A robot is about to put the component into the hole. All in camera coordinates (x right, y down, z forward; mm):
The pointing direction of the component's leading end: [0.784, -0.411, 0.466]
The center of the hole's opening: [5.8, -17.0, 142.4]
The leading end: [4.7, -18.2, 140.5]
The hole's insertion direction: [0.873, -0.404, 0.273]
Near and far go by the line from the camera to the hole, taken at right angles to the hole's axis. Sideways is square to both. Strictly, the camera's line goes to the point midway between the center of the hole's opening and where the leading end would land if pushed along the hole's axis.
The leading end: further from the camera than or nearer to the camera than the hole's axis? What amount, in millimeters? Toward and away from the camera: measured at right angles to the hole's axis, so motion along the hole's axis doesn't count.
Nearer, 1.5 mm
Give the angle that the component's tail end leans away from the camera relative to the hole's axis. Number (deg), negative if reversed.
-12
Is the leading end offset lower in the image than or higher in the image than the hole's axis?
Higher
